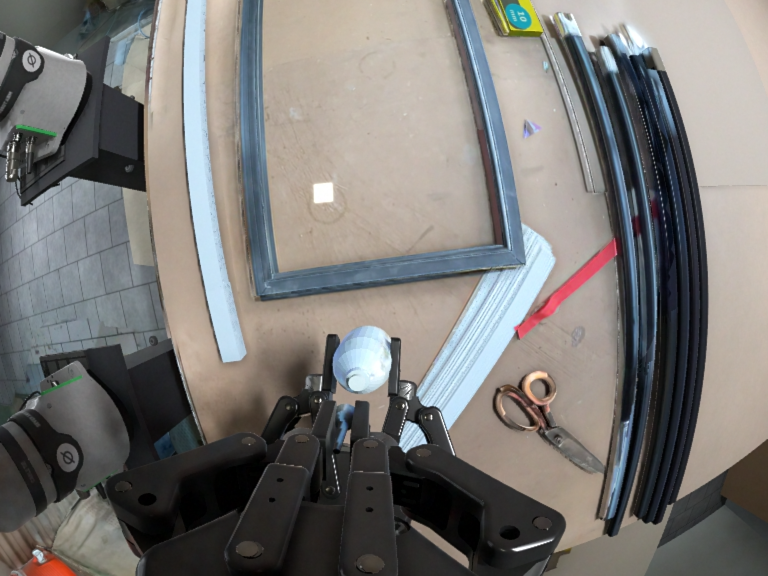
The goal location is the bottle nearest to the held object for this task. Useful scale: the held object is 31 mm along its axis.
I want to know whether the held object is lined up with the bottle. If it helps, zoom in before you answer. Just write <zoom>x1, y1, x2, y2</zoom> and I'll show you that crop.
<zoom>300, 340, 440, 480</zoom>
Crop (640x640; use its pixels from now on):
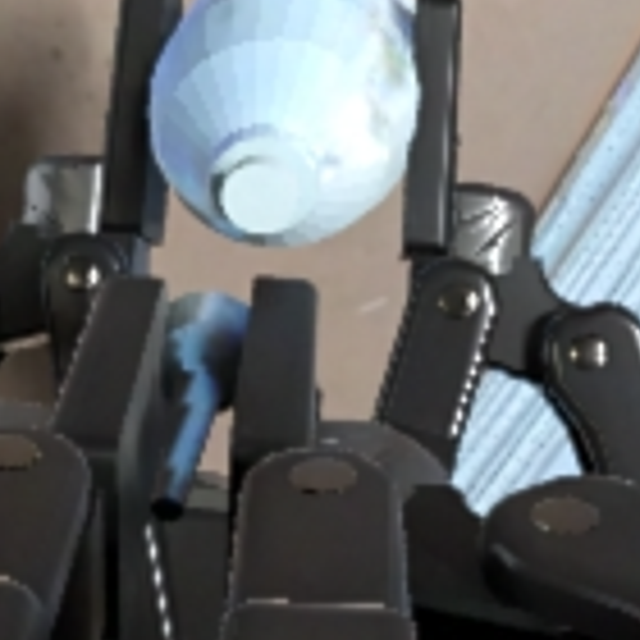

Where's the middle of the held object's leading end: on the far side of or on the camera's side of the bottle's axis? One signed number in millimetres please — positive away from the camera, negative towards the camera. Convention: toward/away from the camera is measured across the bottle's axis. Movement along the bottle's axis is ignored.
8

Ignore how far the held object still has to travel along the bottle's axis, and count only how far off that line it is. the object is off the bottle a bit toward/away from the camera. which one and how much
away, 8 mm

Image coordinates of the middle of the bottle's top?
(258, 199)

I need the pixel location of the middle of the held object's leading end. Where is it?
(209, 344)

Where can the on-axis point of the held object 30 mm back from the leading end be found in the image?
(167, 495)

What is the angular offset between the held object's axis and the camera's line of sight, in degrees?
29 degrees

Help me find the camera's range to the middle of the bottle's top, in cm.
18.8 cm

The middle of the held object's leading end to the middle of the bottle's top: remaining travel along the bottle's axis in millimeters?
24 mm

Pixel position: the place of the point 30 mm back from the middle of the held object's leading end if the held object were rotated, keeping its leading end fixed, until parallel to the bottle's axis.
(165, 491)

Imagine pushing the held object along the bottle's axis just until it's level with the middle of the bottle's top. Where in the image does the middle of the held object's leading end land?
(236, 254)

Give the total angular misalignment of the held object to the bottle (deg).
1 degree
